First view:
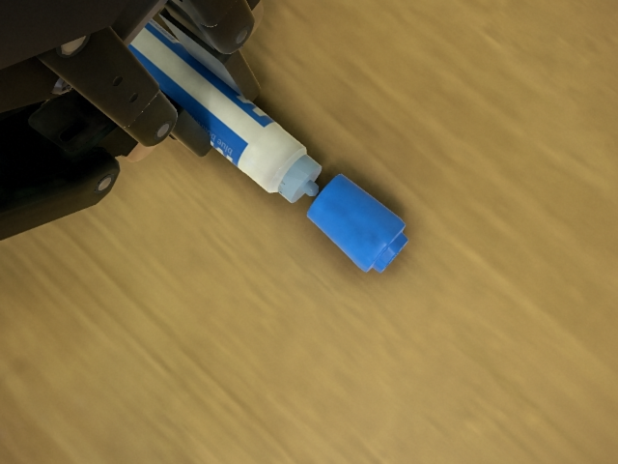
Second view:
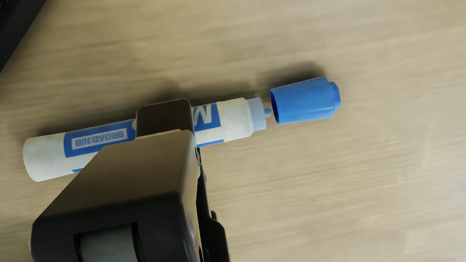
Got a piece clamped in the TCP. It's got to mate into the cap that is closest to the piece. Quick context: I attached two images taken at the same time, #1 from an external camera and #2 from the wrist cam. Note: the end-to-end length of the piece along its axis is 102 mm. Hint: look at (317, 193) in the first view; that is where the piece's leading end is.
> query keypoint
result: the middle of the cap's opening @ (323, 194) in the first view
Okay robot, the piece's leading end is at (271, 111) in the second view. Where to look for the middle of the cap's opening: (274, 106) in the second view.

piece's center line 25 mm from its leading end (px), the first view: (252, 139)
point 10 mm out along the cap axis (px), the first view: (297, 173)
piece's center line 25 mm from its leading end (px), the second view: (214, 122)
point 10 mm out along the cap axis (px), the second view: (251, 111)
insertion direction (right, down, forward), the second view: [0.98, -0.20, 0.04]
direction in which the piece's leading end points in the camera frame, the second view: [0.98, -0.20, 0.04]
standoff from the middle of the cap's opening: 2 mm
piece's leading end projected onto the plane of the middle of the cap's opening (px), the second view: (275, 110)
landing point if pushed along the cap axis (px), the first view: (321, 197)

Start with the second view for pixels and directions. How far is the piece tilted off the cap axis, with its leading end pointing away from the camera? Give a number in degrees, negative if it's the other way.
0
